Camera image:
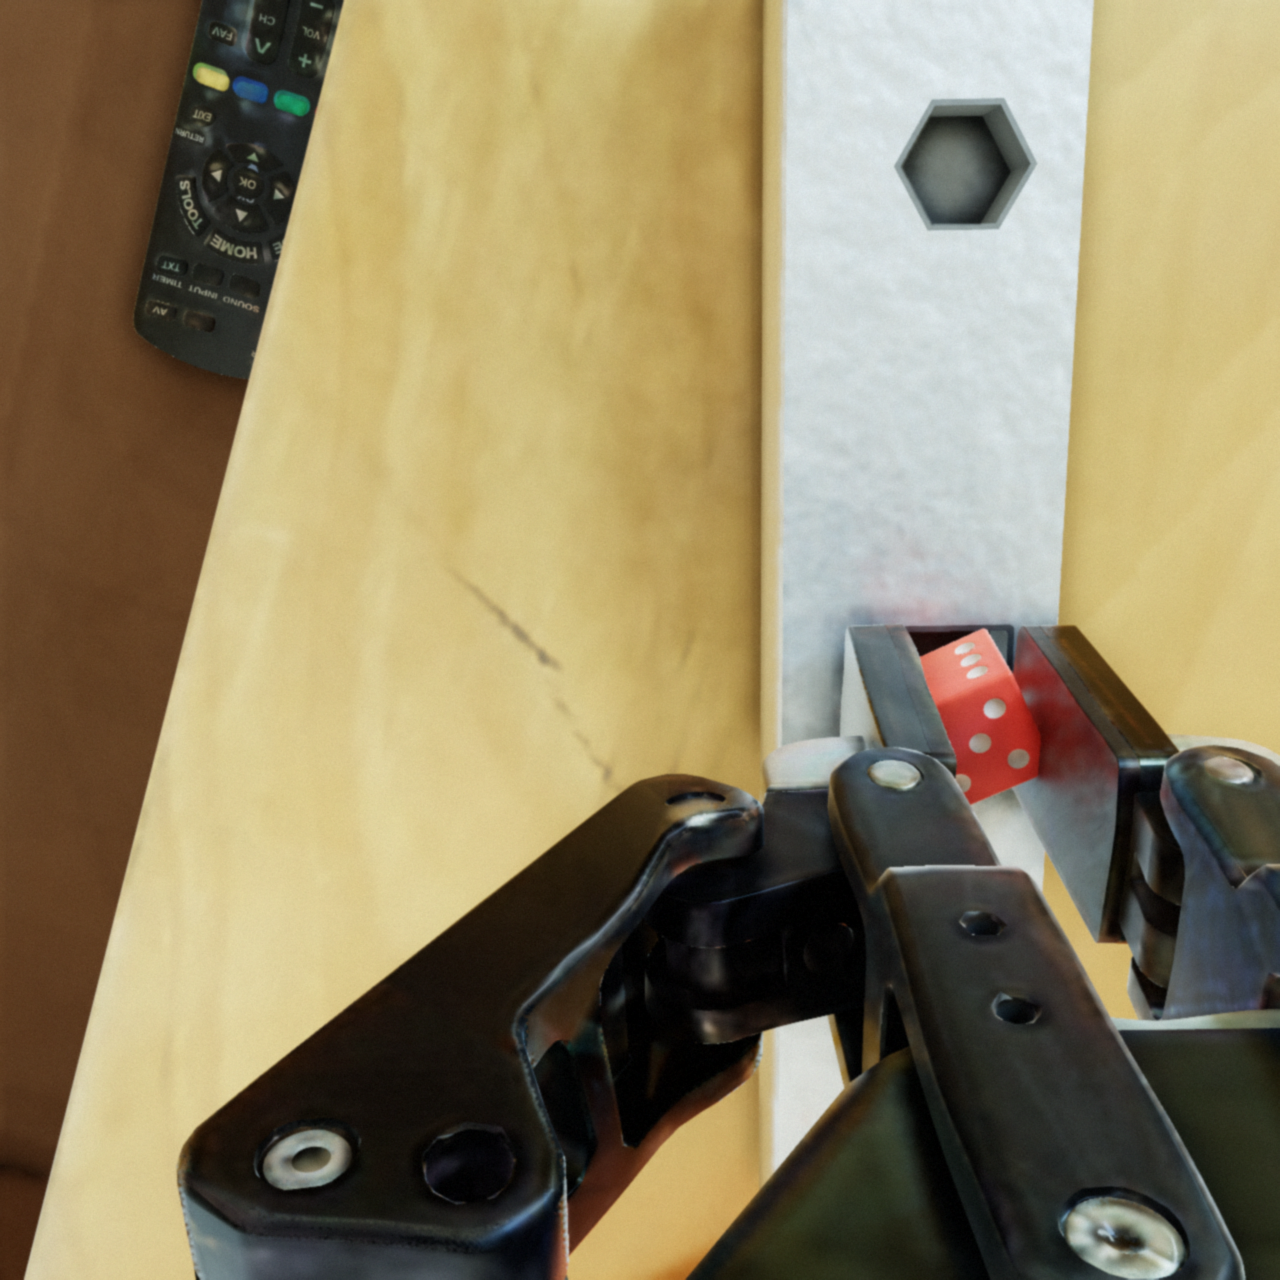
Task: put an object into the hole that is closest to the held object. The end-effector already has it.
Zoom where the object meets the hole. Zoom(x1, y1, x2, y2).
zoom(830, 540, 1080, 790)
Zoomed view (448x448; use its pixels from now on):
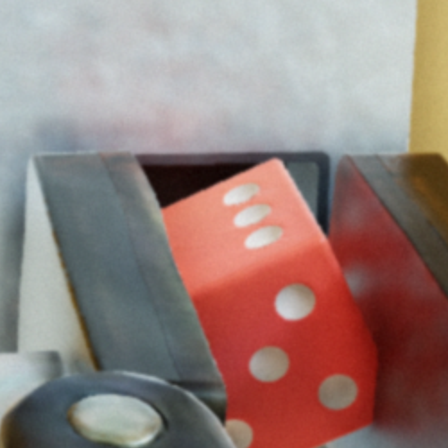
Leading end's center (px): x=222, y=279
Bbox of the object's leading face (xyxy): [88, 153, 354, 400]
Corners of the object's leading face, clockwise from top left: x=88, y=239, x=277, y=153, x=354, y=319, x=168, y=400
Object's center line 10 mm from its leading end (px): x=250, y=341
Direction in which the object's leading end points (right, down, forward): [0.03, -0.38, 0.93]
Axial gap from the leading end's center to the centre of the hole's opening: 3 mm
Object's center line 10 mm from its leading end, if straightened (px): x=257, y=320
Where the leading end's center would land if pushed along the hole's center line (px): x=212, y=267
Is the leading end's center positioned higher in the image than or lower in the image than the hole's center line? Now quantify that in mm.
0 mm
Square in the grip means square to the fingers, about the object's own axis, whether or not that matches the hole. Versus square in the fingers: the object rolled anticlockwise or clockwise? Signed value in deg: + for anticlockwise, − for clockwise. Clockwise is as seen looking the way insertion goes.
26
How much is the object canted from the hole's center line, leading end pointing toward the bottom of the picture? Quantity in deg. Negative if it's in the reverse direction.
-9
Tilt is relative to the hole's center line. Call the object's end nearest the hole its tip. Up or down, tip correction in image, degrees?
Down 9°
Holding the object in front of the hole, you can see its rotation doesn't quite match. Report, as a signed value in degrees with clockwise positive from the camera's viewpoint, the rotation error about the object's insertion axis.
-27 degrees
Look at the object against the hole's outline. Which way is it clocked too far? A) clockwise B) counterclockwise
B
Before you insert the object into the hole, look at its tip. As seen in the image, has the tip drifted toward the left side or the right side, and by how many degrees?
The right side, 2 degrees
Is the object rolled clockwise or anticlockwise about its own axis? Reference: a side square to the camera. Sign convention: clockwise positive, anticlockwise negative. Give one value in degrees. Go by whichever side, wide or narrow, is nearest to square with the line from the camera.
-1
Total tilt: 9°
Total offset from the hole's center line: 0 mm
